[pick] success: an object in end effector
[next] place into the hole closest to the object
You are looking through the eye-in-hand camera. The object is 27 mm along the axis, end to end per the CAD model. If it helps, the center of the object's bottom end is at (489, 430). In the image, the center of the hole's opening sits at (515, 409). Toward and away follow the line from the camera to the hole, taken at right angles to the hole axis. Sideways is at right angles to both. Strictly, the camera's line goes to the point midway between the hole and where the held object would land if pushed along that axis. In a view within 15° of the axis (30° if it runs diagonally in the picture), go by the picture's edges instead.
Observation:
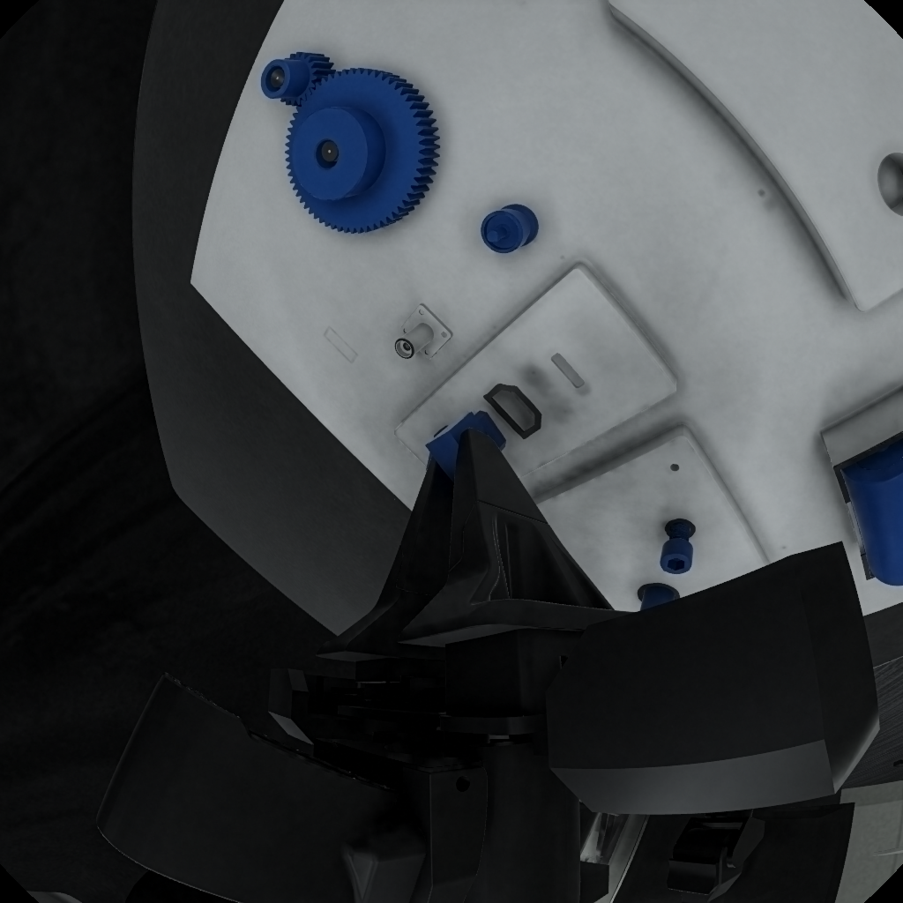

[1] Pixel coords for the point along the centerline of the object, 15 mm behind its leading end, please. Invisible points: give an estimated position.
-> (471, 448)
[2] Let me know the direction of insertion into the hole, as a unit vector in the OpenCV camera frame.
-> [0.45, -0.59, 0.67]
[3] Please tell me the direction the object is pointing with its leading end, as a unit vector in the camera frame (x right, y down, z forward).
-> [0.48, -0.45, 0.75]
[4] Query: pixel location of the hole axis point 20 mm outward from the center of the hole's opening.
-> (495, 440)
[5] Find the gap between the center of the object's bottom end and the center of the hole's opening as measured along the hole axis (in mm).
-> 8
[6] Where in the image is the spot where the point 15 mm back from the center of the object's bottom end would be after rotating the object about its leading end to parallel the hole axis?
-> (472, 454)
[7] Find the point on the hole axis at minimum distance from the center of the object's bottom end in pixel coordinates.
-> (507, 421)
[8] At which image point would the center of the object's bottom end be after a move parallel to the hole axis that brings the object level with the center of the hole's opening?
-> (497, 418)
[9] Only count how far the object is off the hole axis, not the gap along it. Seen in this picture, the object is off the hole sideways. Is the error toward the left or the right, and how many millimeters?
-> Toward the left, 4 mm
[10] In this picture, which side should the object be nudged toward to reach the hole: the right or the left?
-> It should be nudged toward the right.
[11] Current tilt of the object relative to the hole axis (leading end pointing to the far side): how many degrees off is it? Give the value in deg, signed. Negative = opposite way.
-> +8
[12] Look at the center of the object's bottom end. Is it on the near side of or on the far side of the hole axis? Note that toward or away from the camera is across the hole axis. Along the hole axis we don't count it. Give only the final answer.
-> Far side
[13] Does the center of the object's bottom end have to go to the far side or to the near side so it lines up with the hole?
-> Near side
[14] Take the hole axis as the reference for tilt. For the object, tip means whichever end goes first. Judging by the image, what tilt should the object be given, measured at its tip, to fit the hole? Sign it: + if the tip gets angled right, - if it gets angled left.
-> -6°
